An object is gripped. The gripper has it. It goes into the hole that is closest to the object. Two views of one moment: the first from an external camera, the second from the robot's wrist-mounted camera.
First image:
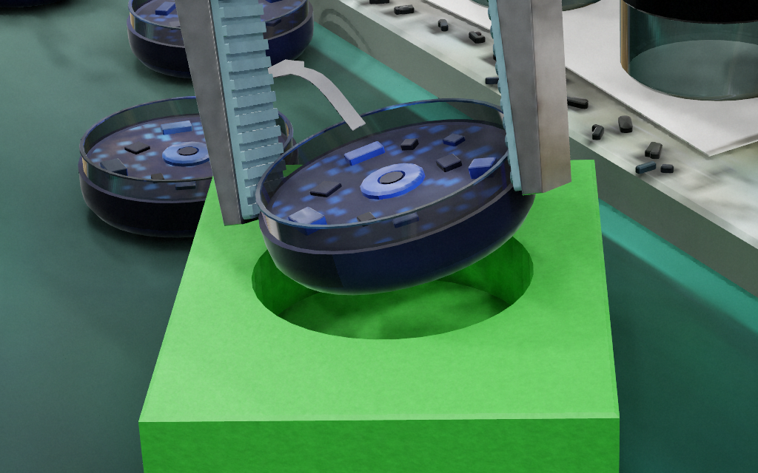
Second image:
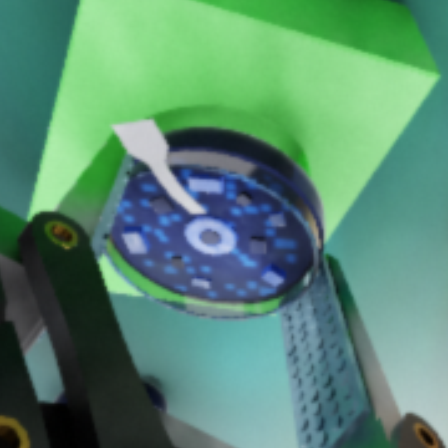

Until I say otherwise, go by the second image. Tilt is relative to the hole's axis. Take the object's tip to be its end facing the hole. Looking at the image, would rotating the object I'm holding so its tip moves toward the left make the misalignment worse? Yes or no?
No
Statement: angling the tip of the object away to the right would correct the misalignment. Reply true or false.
false
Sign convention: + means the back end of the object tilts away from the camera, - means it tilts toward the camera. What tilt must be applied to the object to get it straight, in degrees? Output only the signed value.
+3.2
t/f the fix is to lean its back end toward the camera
false
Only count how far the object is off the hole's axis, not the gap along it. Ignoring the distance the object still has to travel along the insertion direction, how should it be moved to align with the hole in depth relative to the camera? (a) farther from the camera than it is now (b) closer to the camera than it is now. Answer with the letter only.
a
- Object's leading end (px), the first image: x=408, y=234
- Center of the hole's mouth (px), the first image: x=392, y=270
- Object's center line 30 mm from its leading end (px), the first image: x=375, y=123
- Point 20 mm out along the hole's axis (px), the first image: x=388, y=194
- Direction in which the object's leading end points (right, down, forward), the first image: [0.26, 0.87, 0.43]
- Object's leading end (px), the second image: x=221, y=199
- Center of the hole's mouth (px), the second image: x=207, y=184
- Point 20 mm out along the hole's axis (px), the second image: x=205, y=235
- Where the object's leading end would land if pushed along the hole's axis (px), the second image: x=221, y=180
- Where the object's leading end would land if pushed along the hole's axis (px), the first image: x=409, y=264
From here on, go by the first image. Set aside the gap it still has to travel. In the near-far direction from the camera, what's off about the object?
It's too far from the camera.
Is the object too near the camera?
No
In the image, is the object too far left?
No
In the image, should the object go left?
Yes
